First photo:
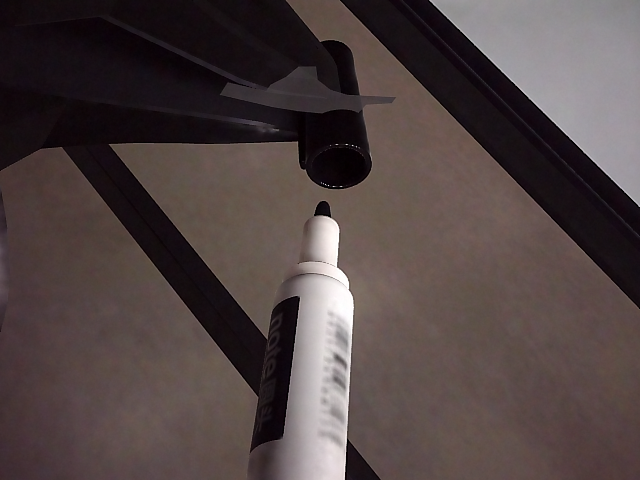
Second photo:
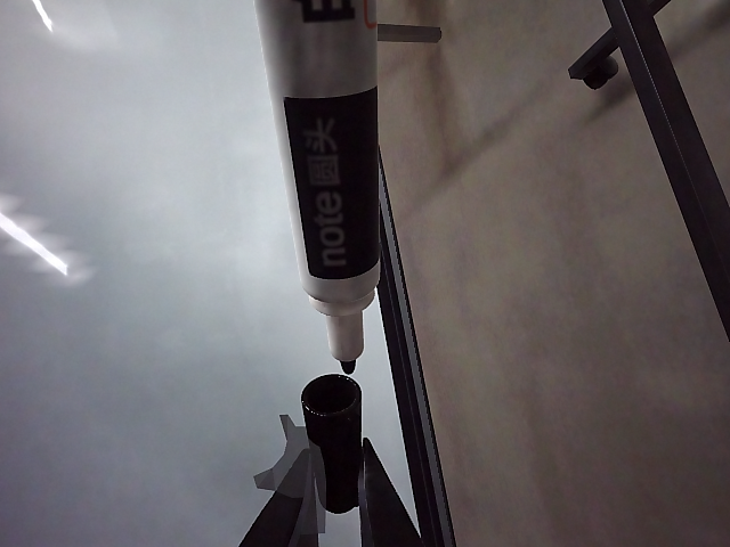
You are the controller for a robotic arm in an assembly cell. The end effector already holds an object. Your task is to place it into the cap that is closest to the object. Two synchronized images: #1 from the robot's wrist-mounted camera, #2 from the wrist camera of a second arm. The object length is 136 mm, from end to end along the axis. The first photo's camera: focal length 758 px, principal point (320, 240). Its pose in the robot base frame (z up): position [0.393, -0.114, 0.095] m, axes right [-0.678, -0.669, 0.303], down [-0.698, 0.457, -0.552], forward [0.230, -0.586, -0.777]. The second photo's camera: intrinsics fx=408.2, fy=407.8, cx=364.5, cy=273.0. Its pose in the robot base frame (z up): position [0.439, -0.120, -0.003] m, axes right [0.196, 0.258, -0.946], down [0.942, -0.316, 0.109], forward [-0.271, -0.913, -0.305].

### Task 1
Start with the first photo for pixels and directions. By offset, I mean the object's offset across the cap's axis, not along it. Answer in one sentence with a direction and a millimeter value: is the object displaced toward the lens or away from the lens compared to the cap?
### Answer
It is displaced 2.7 mm away from the lens.
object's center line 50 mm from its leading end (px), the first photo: (302, 407)
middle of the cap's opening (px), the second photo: (331, 393)
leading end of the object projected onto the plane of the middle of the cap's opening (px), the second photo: (350, 396)
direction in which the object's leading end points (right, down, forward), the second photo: [0.04, 0.81, 0.59]
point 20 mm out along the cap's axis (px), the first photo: (345, 241)
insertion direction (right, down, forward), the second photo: [0.02, 0.89, 0.45]
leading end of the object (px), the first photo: (324, 202)
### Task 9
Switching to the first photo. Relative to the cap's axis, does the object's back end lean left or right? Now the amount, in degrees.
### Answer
left, 7°
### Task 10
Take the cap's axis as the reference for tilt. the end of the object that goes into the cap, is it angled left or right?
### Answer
right
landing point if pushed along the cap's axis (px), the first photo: (322, 177)
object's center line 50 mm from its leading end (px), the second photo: (329, 156)
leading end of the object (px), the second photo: (349, 372)
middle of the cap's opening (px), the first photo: (338, 167)
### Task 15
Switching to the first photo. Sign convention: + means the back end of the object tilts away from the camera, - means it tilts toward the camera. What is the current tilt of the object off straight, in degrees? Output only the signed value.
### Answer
-7
